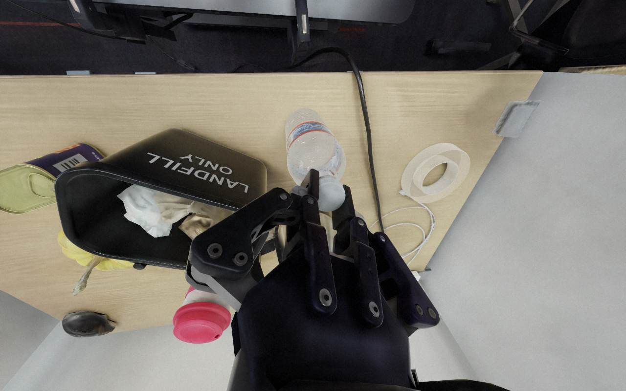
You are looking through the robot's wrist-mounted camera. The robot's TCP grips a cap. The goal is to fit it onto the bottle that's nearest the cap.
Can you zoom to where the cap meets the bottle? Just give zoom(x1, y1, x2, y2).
zoom(290, 130, 390, 230)
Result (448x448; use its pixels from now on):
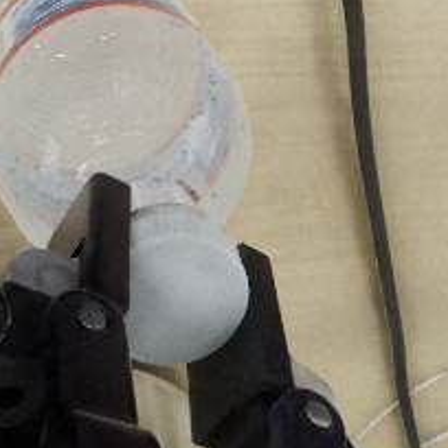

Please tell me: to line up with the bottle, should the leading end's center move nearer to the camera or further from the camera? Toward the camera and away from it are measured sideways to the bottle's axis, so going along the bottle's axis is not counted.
further

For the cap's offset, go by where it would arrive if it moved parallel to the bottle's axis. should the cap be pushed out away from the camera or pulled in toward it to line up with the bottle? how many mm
pushed out away from the camera, 1.7 mm

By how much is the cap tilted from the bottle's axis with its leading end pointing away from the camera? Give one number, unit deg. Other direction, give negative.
8

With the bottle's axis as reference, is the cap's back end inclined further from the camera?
no
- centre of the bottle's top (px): (154, 248)
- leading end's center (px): (163, 272)
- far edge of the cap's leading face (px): (184, 332)
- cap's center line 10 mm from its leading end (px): (172, 297)
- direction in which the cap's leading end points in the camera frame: [-0.09, -0.47, 0.88]
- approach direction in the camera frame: [-0.14, -0.58, 0.80]
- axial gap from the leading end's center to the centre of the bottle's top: 10.9 mm
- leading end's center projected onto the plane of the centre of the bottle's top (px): (152, 242)
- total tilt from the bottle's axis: 8°
